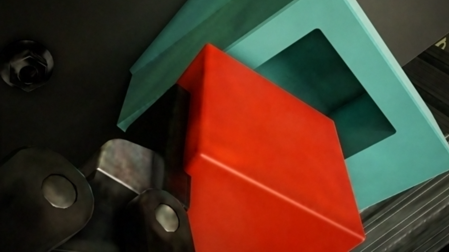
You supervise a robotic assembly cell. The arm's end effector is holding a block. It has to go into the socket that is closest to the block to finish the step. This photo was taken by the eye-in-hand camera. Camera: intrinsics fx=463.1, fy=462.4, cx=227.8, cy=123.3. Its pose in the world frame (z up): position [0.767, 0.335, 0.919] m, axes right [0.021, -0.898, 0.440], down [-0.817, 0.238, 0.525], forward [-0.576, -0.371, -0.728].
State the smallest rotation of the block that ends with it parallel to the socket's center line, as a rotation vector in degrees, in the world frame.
[0, 0, 0]

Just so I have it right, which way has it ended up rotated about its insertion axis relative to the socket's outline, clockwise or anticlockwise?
Anticlockwise

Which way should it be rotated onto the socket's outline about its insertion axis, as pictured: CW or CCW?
CW

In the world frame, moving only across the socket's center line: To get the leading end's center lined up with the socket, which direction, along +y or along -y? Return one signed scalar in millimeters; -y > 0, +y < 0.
18.8

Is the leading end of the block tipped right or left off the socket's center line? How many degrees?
0 degrees

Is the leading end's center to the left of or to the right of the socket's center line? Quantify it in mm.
21.0 mm left

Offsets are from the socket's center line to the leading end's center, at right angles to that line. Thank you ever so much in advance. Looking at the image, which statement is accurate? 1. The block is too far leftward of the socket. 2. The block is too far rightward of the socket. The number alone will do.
1

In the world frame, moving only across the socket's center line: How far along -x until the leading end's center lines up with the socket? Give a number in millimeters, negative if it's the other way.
-0.7

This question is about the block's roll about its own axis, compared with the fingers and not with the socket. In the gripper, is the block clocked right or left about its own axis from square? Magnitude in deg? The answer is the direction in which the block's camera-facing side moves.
9 degrees left

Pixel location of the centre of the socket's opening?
(294, 122)

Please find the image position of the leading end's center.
(228, 132)

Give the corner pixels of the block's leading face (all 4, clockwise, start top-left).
(207, 40), (335, 120), (243, 202), (126, 144)

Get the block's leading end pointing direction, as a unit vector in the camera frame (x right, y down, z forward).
[0.00, -0.63, 0.78]

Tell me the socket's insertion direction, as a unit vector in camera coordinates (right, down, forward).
[0.01, -0.63, 0.78]

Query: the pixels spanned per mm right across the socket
3.2

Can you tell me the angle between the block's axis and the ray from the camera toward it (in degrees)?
40

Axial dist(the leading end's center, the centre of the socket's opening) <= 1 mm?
No

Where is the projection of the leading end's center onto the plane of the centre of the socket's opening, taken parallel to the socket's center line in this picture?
(228, 122)

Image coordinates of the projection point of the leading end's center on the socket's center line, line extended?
(296, 132)

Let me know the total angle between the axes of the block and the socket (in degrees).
0
